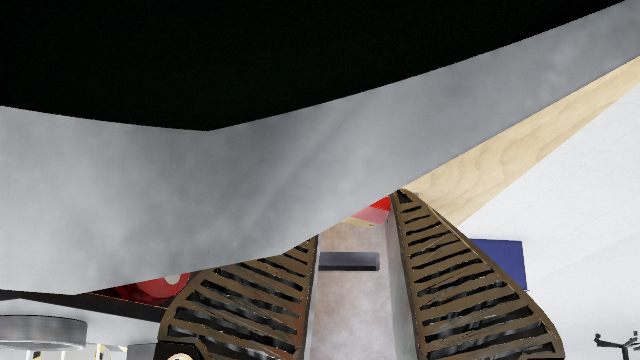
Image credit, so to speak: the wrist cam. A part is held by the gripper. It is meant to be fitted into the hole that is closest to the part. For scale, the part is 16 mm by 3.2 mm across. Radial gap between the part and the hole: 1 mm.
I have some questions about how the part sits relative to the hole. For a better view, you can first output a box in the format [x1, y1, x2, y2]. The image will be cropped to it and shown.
[280, 160, 410, 290]
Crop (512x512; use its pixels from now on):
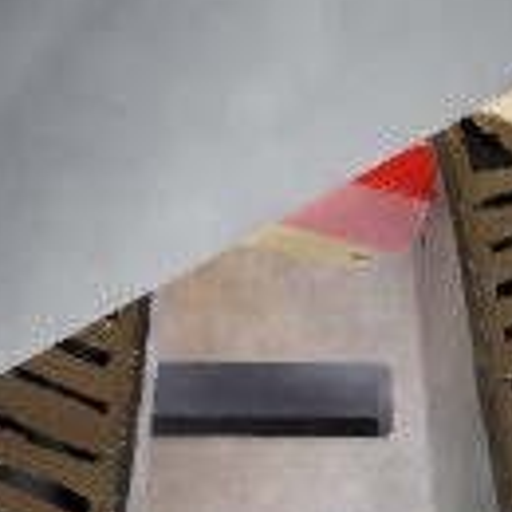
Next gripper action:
Tilt the part's back end 5.3° up in the image, pivoting on its leading end. Turn it 13.9° counterclockwise, as seen from its back end. Move the part 1.0 mm left and 8.8 mm down in the image. Then push it straight in.
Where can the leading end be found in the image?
[275, 233]
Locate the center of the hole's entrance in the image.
[258, 399]
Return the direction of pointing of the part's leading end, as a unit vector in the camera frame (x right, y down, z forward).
[-0.01, 0.24, 0.97]
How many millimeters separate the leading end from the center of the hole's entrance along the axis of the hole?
Unclear from nearly end-on: about 0 to 16 mm. A side view would help.
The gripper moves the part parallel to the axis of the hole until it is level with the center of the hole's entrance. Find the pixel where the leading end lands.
[272, 272]
